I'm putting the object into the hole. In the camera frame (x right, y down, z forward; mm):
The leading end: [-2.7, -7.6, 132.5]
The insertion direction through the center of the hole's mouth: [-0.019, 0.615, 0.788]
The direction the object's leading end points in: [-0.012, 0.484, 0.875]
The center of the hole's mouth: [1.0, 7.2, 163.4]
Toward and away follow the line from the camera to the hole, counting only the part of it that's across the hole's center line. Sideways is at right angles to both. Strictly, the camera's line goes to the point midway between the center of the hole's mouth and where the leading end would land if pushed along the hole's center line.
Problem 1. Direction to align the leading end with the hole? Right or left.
right
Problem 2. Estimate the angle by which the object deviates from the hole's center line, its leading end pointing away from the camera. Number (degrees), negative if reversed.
9
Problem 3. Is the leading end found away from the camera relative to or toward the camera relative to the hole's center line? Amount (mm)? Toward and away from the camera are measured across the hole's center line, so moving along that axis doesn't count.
toward, 7.3 mm
